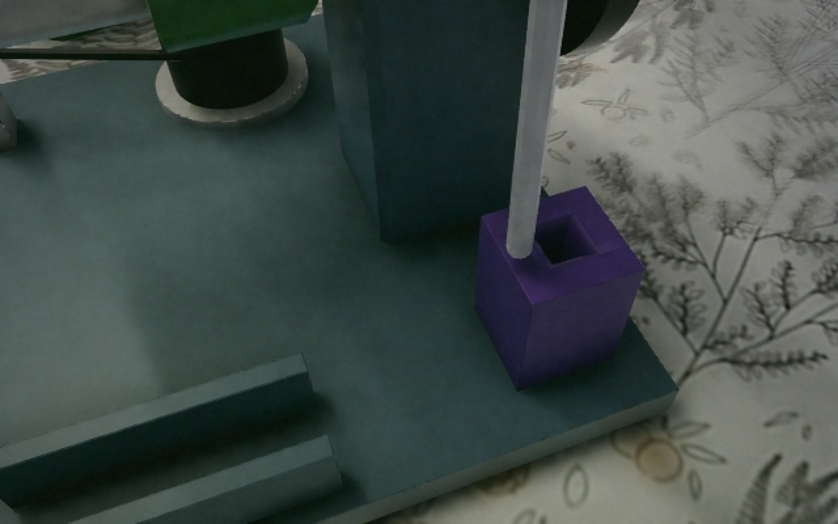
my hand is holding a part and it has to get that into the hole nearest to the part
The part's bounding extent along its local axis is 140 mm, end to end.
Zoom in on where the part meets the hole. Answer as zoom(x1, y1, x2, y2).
zoom(340, 130, 580, 370)
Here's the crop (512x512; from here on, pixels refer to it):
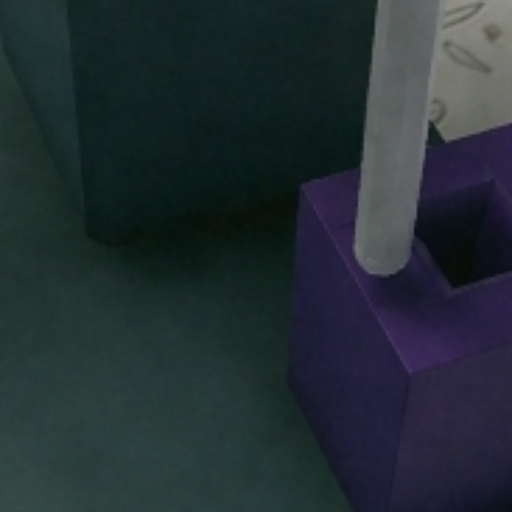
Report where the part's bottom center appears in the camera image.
(380, 265)
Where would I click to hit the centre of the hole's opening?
(470, 238)
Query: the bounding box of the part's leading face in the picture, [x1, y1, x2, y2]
[355, 246, 405, 284]
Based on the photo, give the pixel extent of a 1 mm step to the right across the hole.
10.2
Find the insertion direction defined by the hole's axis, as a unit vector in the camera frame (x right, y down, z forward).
[0.02, 0.63, 0.78]
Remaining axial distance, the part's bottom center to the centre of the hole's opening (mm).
3 mm
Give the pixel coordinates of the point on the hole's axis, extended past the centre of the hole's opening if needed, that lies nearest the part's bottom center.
(474, 219)
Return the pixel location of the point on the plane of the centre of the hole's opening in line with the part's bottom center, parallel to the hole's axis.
(378, 283)
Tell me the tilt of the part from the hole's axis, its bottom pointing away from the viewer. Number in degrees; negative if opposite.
0
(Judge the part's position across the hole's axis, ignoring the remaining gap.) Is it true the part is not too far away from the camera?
Yes
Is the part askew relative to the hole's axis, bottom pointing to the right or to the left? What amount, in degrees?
1 deg right
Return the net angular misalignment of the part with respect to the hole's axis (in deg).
1
